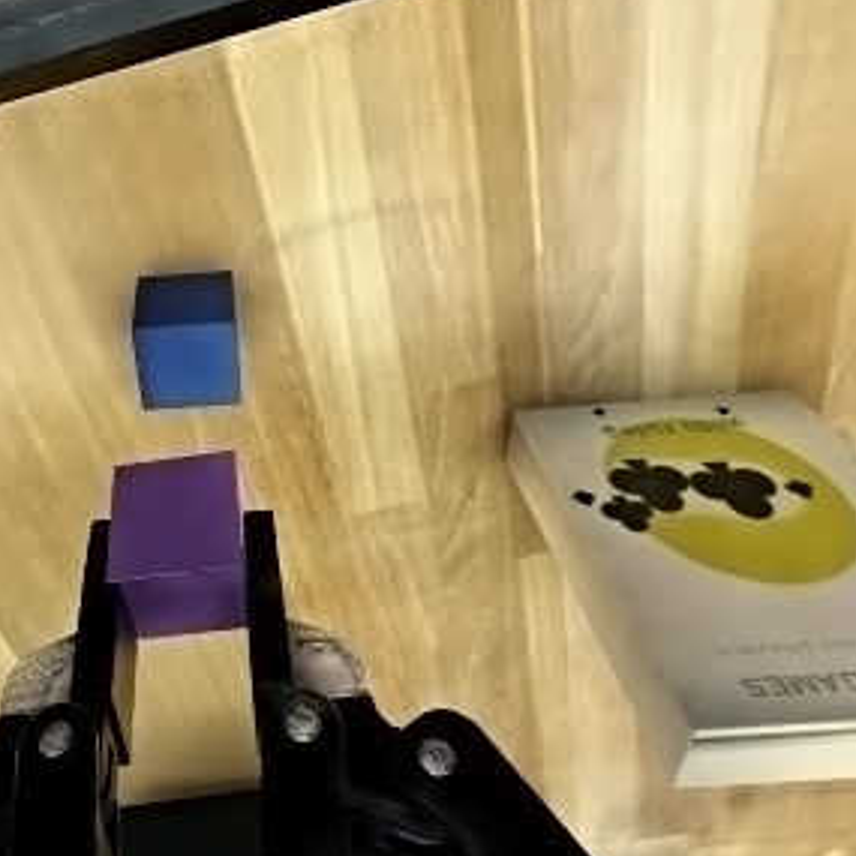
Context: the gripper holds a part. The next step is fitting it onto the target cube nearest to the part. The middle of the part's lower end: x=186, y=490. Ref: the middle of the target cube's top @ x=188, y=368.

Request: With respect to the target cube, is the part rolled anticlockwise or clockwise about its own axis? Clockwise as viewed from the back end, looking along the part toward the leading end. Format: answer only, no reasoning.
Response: Anticlockwise
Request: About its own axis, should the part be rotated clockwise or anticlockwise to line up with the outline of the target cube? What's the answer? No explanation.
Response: Clockwise
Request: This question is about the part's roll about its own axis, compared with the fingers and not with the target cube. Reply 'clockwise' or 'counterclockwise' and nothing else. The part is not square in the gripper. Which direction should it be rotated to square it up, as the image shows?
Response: clockwise
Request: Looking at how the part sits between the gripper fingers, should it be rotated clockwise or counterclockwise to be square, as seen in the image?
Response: Clockwise
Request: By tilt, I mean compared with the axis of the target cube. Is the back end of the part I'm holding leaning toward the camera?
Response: No.
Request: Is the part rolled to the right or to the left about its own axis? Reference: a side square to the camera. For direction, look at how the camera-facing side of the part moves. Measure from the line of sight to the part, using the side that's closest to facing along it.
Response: Left
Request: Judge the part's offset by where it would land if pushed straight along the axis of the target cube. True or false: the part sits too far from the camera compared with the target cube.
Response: True
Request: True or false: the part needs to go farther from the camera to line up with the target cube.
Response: False
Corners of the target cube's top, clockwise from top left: x=129, y=328, x=237, y=321, x=242, y=405, x=142, y=412
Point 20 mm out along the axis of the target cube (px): x=187, y=421
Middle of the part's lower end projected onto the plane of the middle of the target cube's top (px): x=187, y=396
